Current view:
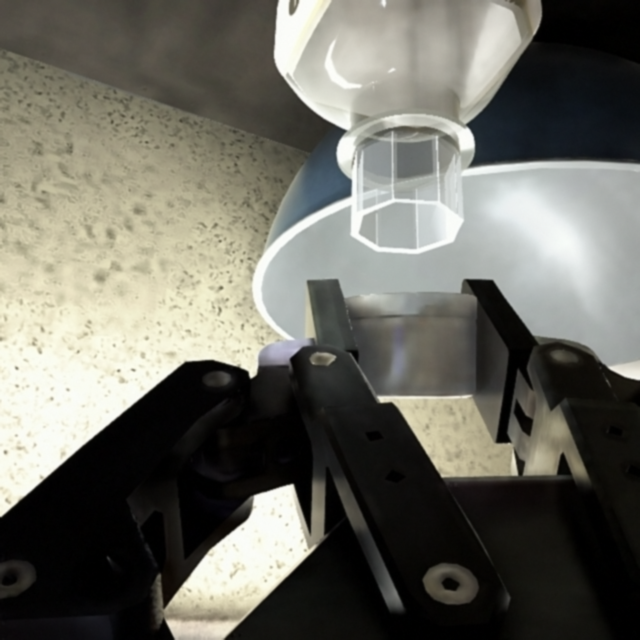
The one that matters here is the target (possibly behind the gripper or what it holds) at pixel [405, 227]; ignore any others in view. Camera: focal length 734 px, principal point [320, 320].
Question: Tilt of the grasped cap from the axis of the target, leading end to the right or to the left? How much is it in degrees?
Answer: left, 0.4°
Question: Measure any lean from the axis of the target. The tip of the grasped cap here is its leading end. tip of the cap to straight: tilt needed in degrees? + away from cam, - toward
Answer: +17.1°
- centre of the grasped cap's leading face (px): [405, 299]
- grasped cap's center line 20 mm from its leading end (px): [407, 389]
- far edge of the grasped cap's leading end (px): [405, 306]
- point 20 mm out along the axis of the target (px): [406, 307]
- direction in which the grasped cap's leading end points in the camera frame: [-0.01, -1.00, 0.08]
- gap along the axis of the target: 18 mm
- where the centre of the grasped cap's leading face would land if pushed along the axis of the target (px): [404, 228]
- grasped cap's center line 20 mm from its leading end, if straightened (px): [406, 385]
